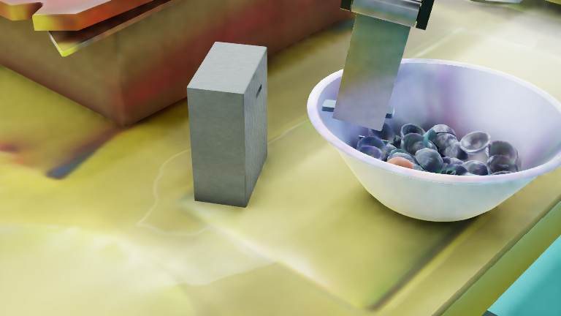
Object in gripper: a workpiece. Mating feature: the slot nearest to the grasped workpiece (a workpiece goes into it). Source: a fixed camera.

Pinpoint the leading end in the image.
(322, 104)
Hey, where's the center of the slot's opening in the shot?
(258, 91)
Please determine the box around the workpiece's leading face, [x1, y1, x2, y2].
[320, 99, 325, 110]
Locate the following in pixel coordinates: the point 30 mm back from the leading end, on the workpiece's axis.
(384, 111)
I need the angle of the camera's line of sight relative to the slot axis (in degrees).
78.2 deg
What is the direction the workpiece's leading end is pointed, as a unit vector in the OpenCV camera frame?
[-0.97, -0.12, 0.20]
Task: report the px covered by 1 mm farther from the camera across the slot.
0.4
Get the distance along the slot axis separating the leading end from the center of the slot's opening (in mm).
31.9 mm
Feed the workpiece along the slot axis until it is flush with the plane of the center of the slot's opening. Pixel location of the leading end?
(258, 97)
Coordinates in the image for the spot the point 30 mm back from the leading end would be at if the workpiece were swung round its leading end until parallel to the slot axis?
(384, 111)
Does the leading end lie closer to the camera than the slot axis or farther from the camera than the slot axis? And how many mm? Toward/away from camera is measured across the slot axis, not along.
Unclear from this view: somewhere between 6.0 mm closer and 4.0 mm farther. A closer look or another angle would help.
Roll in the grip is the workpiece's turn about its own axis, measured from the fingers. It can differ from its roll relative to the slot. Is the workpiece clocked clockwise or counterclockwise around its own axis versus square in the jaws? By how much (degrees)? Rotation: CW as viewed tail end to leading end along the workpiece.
clockwise, 10.0 deg
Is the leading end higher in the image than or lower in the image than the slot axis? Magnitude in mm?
lower, 2.8 mm
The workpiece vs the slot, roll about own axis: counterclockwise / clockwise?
clockwise
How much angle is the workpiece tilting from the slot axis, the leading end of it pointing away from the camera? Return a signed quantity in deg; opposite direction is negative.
1.7
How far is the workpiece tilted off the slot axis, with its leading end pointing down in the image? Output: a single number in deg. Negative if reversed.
0.2
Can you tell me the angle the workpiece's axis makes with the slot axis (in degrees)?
1.7 deg
